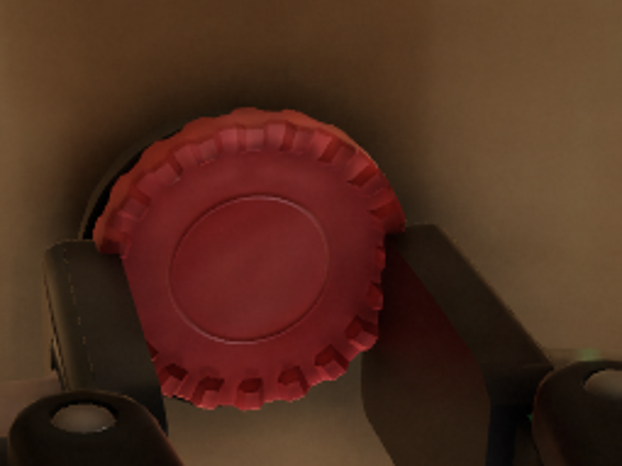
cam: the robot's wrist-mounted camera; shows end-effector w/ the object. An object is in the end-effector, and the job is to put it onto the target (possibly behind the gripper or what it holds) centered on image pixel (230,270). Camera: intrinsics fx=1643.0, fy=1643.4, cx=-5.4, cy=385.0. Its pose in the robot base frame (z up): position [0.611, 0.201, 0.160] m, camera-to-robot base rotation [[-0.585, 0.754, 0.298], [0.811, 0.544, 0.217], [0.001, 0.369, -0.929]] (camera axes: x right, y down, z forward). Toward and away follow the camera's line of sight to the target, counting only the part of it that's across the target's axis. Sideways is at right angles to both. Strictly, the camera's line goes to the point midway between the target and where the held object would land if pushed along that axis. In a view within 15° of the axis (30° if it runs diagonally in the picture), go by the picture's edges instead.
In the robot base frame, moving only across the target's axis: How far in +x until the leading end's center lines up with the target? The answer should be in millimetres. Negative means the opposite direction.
+3

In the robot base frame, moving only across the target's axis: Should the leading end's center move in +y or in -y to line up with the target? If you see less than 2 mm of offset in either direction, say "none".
none

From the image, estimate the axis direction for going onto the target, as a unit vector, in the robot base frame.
[0.00, 0.00, -1.00]

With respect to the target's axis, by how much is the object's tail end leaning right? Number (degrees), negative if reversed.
0

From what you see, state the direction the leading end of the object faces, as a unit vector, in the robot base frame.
[-0.07, -0.14, -0.99]

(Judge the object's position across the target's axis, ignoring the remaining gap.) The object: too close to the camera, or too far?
Too close

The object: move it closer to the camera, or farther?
Farther

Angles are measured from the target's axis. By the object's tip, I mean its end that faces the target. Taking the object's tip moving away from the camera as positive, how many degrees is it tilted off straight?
-9°

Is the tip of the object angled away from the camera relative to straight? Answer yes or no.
no

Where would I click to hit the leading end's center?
(242, 253)

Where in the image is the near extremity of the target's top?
(167, 135)

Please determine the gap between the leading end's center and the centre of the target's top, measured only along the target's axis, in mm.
3

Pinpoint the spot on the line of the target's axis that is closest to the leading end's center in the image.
(234, 279)

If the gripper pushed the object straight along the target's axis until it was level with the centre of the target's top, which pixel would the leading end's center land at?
(237, 243)
